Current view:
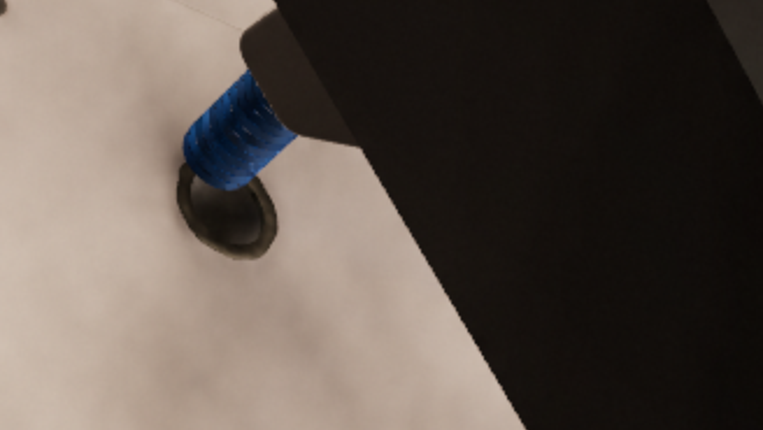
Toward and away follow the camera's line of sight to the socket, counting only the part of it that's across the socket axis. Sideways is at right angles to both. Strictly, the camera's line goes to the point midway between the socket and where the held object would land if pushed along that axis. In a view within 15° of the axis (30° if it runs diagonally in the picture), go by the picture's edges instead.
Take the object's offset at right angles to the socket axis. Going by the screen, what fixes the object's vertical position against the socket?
Bring it lower
